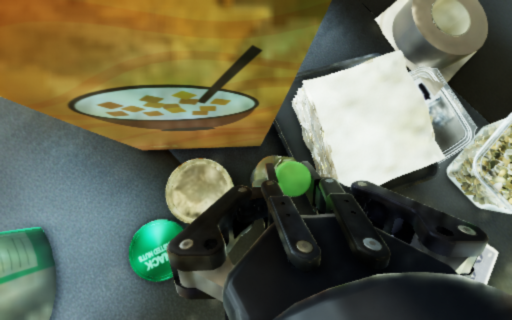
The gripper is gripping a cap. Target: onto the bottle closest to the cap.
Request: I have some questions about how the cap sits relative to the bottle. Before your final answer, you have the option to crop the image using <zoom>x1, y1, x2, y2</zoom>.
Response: <zoom>260, 130, 360, 230</zoom>
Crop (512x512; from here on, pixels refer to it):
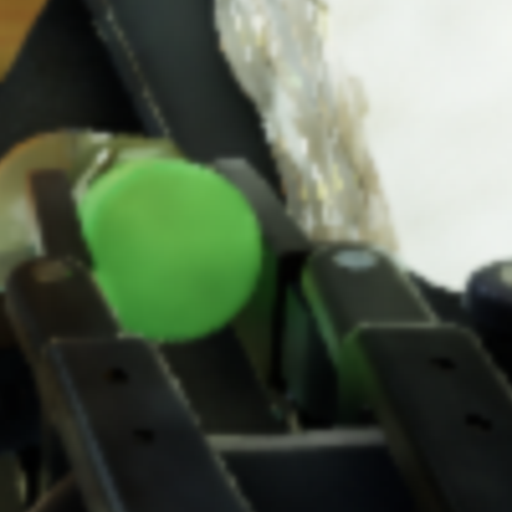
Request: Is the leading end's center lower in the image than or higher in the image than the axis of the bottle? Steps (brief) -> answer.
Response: Leading end at [153, 239], bottle at [149, 200]
Gap along the axis ≈ 3.4 mm
Pushed straight on, it lands at [147, 241]
Its miss has a component of 38.2 px down in the image
Scale that way ≈ 6.2 px/mm
Offset = 38.2 / 6.2 = 6.2 mm
=> Lower
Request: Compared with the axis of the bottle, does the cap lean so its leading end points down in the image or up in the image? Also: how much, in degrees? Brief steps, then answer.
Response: Leading end at [153, 239]
10 mm back along its center line: [166, 248]
If it were straight, that would be at [170, 235]
The difference has a component of 11.1 px down in the image
At about 6.81 px/mm, that's 11.1 / 6.81 = 1.6 mm
Its rear end leans asin(1.6 / 10) = 9° that way, so its leading end points up in the image
=> Up, 9°
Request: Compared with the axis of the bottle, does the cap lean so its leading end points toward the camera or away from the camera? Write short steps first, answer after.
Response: Leading end at [153, 239]
10 mm back along its center line: [166, 248]
If it were straight, that would be at [170, 235]
The difference has a component of 7.9 px toward the camera
At about 6.54 px/mm, that's 7.9 / 6.54 = 1.2 mm
Its rear end leans asin(1.2 / 10) = 7° that way, so its leading end points away from the camera
=> Away
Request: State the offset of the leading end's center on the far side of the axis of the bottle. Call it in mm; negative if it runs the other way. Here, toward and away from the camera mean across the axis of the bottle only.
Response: -2.6
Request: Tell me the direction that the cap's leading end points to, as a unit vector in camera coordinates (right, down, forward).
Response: [-0.02, -0.04, 1.00]
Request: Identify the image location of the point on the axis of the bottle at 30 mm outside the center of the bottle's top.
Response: [206, 175]
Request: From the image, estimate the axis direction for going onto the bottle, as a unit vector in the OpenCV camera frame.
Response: [-0.09, 0.16, 0.98]
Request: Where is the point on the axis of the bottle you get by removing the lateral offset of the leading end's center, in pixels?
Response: [154, 198]
